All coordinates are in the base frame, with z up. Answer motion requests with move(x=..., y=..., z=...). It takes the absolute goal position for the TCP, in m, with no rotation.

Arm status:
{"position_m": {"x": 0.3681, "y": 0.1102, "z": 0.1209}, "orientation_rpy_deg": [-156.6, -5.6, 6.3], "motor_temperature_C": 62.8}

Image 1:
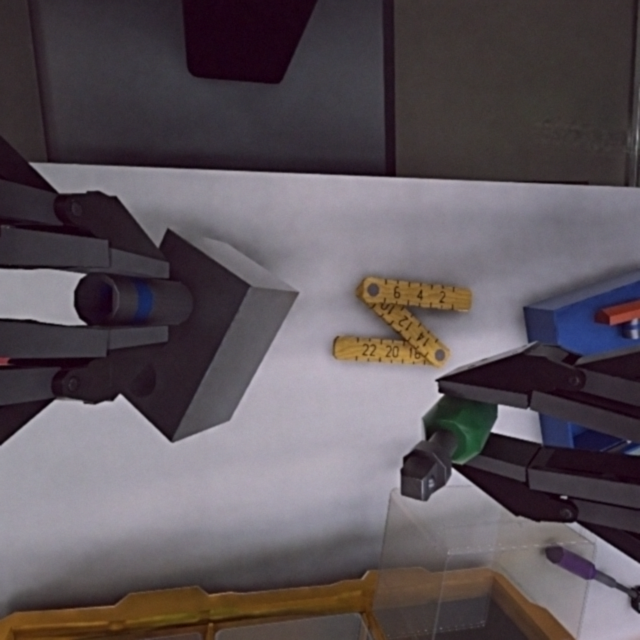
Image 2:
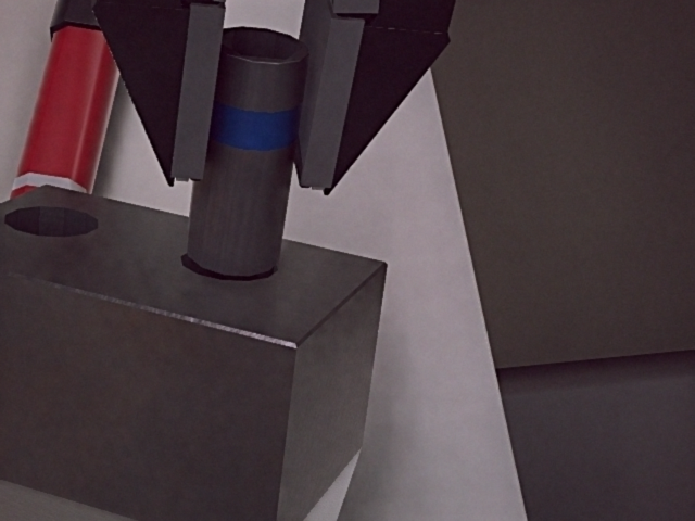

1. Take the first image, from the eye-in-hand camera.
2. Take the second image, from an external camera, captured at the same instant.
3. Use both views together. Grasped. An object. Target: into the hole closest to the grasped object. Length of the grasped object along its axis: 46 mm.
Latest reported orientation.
[-156.6, -5.6, 6.3]
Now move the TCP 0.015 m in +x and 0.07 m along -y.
move(x=0.3831, y=0.0402, z=0.1209)
